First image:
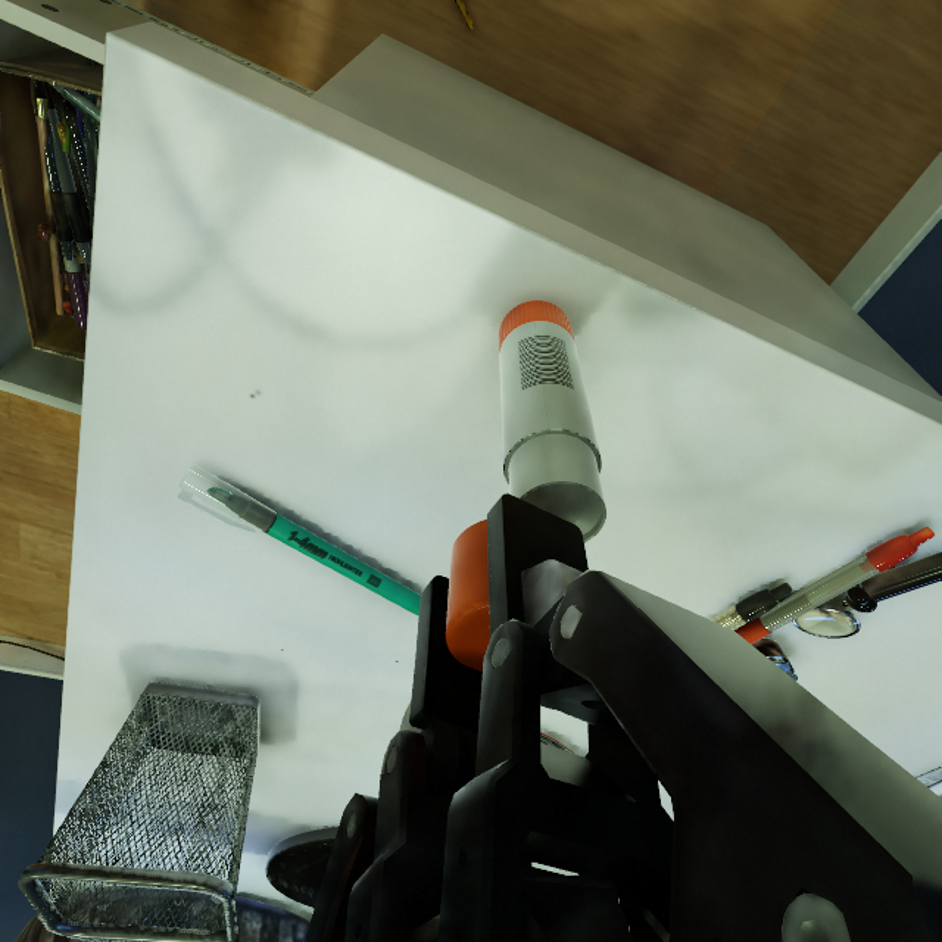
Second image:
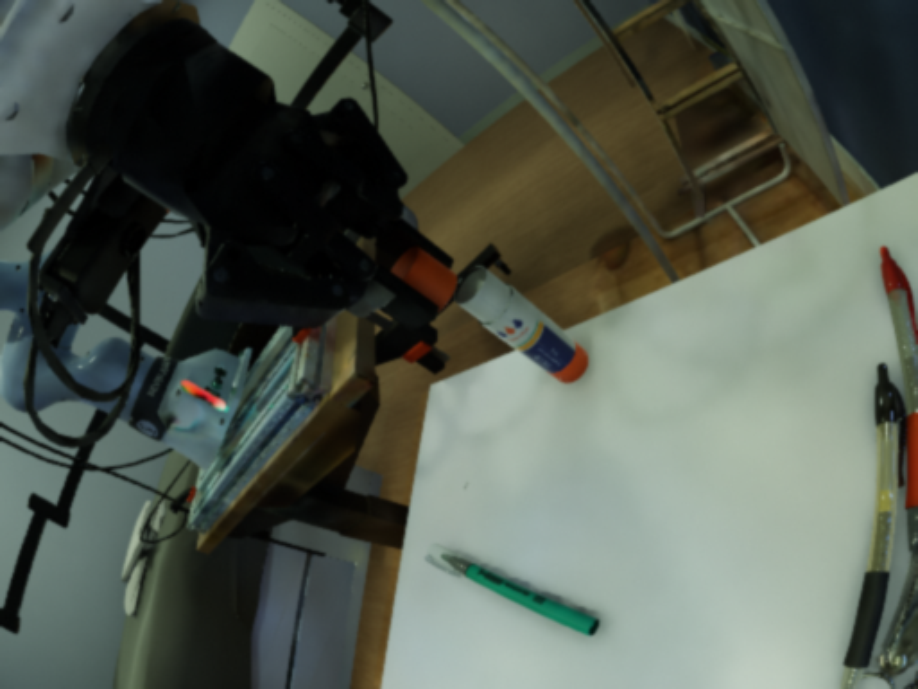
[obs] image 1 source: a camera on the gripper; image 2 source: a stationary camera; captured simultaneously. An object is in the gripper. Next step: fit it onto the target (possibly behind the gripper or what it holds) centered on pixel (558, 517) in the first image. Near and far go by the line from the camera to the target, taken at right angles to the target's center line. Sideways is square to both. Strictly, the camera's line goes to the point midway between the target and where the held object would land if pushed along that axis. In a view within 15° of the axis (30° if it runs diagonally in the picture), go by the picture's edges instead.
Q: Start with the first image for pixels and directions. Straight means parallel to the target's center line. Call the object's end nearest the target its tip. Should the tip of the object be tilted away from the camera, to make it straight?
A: No

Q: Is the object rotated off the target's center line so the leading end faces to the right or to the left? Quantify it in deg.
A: 0.8 degrees right

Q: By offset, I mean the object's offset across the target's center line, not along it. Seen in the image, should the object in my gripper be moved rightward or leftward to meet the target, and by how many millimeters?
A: Rightward, 13.5 mm

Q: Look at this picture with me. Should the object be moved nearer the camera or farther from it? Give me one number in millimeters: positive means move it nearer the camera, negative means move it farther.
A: +2.2 mm

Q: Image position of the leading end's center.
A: (507, 557)

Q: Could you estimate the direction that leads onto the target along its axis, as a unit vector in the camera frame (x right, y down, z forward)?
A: [0.02, -0.64, 0.77]

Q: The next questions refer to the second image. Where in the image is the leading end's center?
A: (439, 294)

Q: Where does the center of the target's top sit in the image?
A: (469, 284)

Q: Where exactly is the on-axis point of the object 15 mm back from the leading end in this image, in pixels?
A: (416, 279)

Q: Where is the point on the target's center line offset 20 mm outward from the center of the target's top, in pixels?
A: (441, 263)

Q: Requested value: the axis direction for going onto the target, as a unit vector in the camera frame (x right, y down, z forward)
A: [0.71, 0.46, 0.53]

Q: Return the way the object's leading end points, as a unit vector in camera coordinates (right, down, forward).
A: [0.73, 0.47, 0.50]

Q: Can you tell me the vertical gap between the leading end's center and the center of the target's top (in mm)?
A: 10.3

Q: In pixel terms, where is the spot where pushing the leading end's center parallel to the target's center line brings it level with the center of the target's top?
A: (453, 305)

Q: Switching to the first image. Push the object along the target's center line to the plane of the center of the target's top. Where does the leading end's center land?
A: (506, 527)
